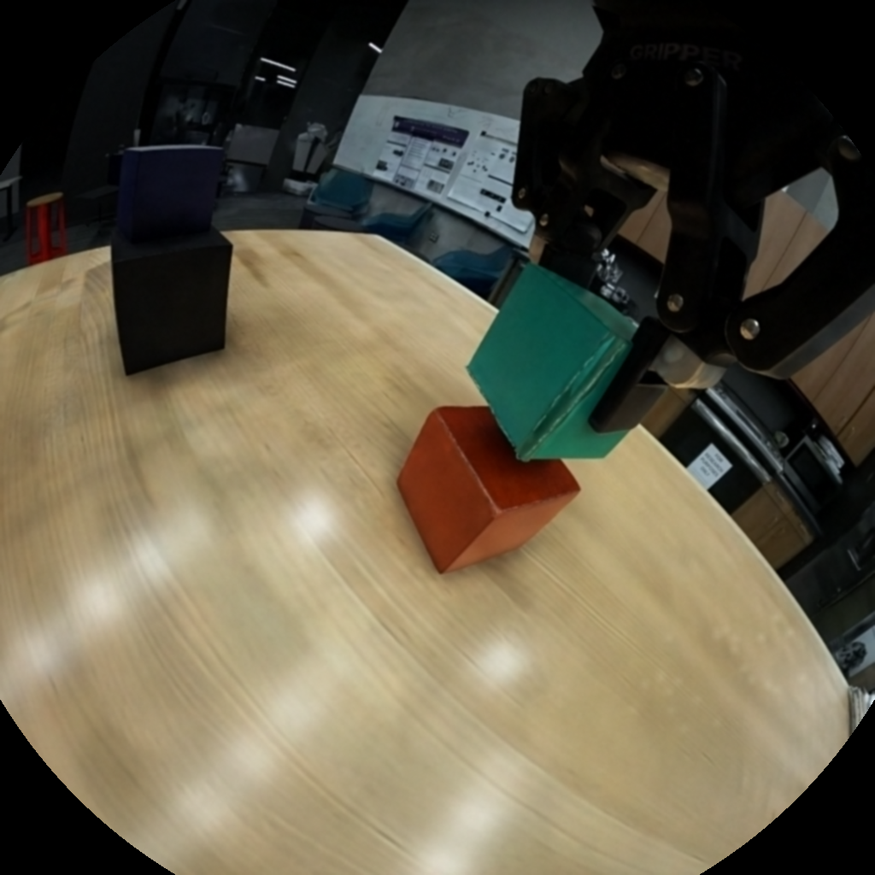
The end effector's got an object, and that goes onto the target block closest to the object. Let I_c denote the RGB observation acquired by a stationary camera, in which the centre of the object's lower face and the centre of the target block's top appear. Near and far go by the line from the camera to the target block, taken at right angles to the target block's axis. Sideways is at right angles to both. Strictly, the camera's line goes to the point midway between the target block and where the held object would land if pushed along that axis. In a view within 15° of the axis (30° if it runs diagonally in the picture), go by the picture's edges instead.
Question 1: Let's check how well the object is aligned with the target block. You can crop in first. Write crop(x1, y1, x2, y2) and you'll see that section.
crop(360, 230, 690, 560)
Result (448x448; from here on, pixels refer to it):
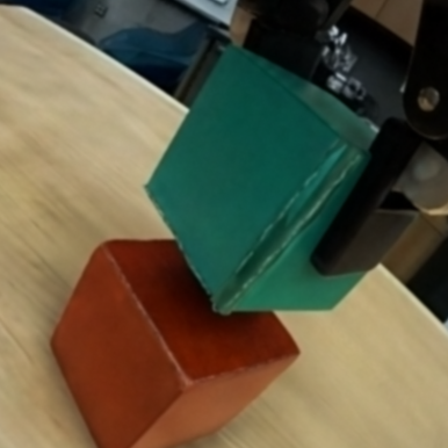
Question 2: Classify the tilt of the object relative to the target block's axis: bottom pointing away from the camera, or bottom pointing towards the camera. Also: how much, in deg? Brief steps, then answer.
If it were straight, the object would be seen about 63° from end-on
It's seen about 64° from end-on
Its top leans 64 - 63 = 1° away from the camera, so its bottom points towards the camera
Answer: 1 degree towards
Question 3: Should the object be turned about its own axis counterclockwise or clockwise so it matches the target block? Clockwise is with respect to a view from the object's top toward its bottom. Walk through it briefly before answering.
Across its bottom, its midline runs from [202, 197] to [282, 315]
Matched to the target block, that would run from [196, 197] to [288, 315]
So it's rolled about 6° clockwise
Answer: counterclockwise
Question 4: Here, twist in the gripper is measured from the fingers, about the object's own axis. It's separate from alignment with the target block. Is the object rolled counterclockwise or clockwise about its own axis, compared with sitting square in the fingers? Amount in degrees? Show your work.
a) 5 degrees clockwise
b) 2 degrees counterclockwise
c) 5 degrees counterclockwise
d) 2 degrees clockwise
Across its bottom, its midline runs from [202, 197] to [282, 315]
Square in the fingers, that would run from [204, 198] to [281, 315]
So it's rolled about 2° counterclockwise
Answer: b
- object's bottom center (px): [239, 250]
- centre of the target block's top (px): [207, 297]
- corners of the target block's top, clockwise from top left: [97, 237], [218, 237], [305, 352], [187, 387]
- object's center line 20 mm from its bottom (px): [281, 193]
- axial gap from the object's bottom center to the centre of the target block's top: 18.0 mm
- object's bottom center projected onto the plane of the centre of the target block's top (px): [207, 295]
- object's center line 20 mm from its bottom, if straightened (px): [280, 193]
